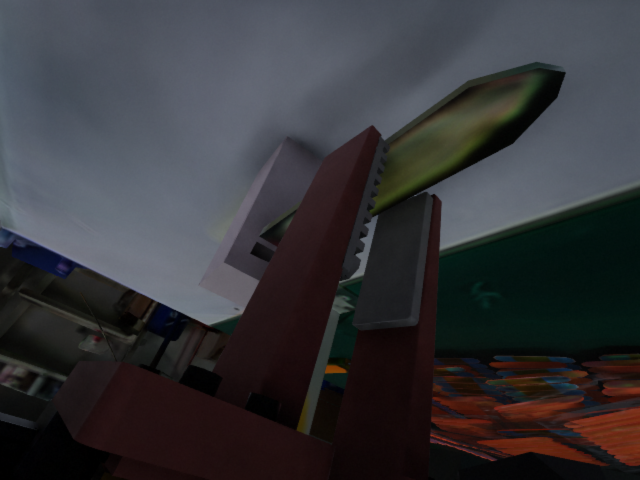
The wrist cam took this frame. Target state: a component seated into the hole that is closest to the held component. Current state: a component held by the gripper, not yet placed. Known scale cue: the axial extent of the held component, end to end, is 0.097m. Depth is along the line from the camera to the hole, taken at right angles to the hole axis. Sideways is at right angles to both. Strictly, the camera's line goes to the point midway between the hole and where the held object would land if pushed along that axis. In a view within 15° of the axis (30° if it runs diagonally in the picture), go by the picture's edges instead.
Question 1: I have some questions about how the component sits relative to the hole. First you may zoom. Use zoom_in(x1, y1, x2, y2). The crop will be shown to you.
zoom_in(180, 110, 450, 380)
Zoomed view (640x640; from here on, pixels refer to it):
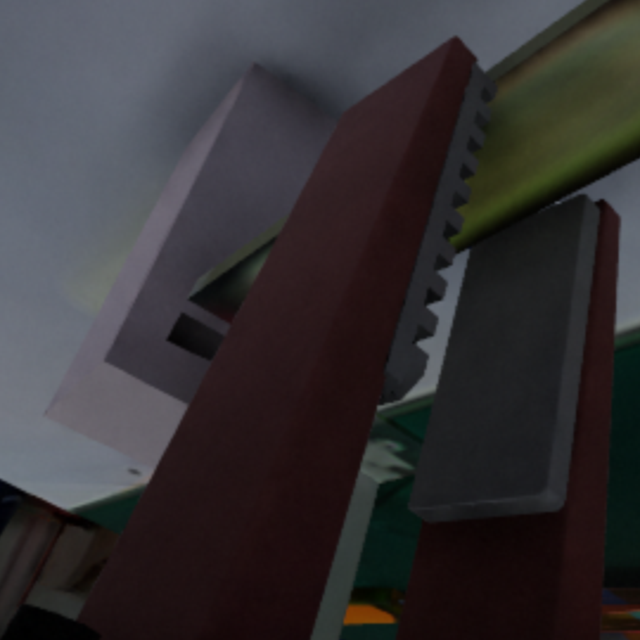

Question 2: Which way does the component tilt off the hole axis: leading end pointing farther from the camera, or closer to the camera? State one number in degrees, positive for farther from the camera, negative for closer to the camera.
-12

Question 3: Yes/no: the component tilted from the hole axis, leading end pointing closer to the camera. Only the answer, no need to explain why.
Yes
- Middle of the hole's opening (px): (223, 353)
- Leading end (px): (234, 319)
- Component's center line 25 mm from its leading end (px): (338, 253)
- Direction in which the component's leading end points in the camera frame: [-0.68, 0.39, 0.62]
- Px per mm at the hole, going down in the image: 5.8
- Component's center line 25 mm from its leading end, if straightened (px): (313, 260)
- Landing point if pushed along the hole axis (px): (212, 335)
